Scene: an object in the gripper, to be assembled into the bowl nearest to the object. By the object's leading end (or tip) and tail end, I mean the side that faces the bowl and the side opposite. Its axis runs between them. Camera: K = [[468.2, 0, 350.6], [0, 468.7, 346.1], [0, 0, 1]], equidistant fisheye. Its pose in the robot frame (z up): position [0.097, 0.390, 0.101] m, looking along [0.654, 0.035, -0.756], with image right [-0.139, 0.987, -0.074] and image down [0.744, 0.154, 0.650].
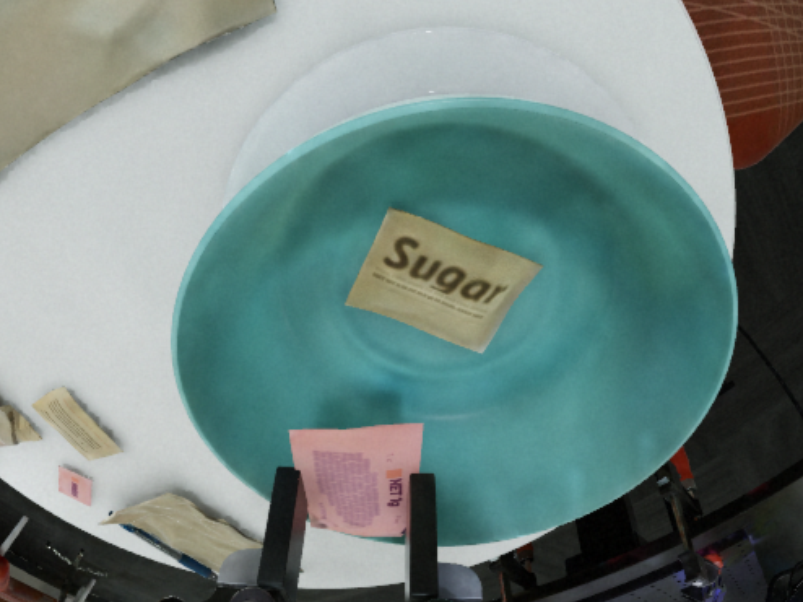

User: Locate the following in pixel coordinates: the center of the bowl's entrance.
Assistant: (466, 417)
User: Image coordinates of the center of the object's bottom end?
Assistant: (365, 479)
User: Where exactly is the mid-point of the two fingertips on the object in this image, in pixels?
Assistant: (357, 485)
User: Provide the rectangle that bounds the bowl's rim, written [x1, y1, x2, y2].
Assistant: [178, 108, 731, 544]
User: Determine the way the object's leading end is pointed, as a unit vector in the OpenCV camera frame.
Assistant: [0.07, -0.66, 0.75]
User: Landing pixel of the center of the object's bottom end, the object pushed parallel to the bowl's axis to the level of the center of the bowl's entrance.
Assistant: (367, 452)
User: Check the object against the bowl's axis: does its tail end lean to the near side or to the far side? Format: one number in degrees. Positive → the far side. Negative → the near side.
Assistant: 1
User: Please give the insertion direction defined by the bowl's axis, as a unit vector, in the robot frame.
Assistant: [0.00, 0.00, -1.00]
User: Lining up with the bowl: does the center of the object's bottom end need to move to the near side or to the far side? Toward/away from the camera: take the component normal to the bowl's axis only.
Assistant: near side
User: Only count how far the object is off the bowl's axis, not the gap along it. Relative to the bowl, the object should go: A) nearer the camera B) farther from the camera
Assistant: A
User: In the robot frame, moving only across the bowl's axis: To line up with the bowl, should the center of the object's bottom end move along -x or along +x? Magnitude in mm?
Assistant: -x, 23 mm
